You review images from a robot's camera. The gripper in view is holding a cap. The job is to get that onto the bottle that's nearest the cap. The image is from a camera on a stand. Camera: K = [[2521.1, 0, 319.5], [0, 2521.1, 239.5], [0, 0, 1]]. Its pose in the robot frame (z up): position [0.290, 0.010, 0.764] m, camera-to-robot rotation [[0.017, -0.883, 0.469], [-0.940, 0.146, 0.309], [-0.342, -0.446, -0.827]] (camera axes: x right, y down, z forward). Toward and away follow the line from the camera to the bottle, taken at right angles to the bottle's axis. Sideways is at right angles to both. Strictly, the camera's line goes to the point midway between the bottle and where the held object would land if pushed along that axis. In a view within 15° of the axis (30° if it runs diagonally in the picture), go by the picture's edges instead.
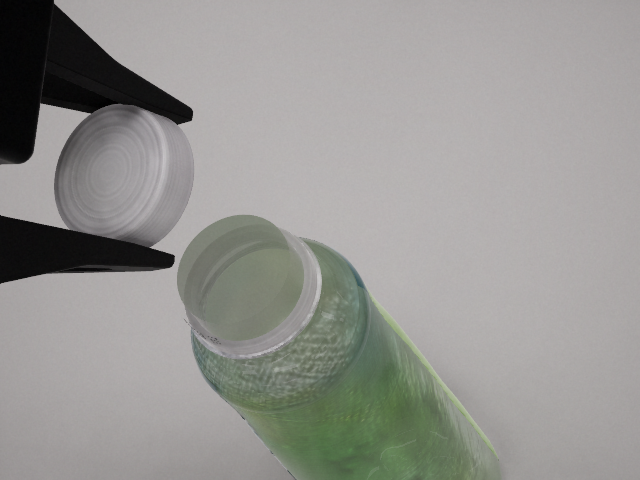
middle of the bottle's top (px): x=232, y=268
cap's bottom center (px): x=136, y=183
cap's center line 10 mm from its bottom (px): x=114, y=174
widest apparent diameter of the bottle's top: 122 px
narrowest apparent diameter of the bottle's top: 100 px
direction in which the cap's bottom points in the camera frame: [0.56, 0.23, 0.80]
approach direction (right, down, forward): [0.34, 0.45, 0.83]
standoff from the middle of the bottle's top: 29 mm
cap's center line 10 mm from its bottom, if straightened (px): x=122, y=166
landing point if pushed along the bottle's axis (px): x=176, y=229
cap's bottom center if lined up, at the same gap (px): x=194, y=222
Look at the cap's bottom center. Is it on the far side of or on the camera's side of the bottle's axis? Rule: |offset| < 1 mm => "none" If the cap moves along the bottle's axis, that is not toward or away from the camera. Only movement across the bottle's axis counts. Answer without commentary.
far side
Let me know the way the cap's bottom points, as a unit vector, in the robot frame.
[0.18, -0.25, -0.95]
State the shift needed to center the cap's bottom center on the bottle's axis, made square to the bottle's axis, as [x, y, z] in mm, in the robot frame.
[-15.5, -17.9, 0.0]
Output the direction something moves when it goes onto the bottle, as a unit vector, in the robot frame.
[0.00, 0.00, -1.00]
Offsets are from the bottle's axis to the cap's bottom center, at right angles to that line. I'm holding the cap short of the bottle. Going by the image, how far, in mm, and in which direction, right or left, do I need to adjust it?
5 mm, right
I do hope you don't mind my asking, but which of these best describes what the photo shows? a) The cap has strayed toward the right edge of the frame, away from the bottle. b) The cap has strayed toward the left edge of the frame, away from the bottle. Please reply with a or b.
b
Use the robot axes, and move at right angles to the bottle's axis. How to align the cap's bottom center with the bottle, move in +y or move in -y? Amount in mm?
18 mm -y
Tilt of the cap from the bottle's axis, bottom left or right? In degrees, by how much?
18° right
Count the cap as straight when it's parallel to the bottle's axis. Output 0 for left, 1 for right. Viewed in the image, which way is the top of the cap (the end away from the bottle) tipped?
0
